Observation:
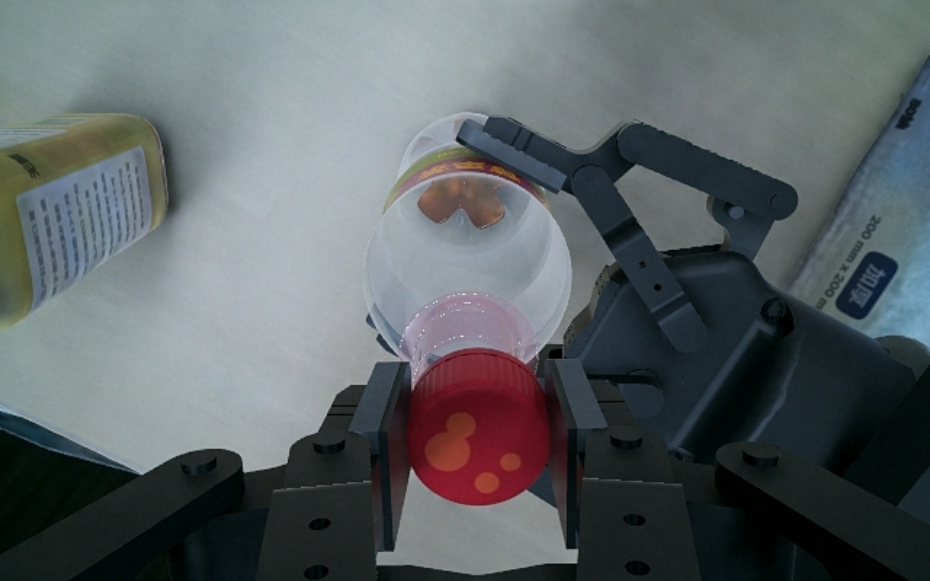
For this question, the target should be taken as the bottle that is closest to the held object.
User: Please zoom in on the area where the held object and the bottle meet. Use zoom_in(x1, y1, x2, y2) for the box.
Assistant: zoom_in(370, 240, 610, 480)
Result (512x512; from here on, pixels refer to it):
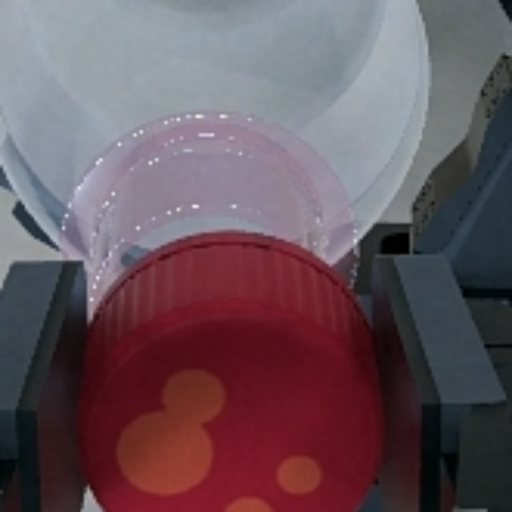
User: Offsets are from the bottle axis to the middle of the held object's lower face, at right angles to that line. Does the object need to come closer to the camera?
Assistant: Yes.
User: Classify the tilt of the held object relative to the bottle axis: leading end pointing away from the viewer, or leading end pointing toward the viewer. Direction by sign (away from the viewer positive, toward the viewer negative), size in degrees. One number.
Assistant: 0
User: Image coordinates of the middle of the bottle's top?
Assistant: (209, 315)
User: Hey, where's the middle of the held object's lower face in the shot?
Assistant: (229, 361)
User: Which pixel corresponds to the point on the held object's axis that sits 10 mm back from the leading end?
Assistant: (230, 413)
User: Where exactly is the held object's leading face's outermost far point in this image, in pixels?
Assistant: (236, 485)
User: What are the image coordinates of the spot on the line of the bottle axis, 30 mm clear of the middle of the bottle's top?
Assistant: (217, 479)
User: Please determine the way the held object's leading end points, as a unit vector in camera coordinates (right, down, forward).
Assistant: [0.00, -0.34, 0.94]
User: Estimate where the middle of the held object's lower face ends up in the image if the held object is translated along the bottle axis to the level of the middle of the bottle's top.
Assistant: (228, 352)
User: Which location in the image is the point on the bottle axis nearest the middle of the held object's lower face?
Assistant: (210, 323)
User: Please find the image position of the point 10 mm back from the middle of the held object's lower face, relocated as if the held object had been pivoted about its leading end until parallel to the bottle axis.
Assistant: (232, 412)
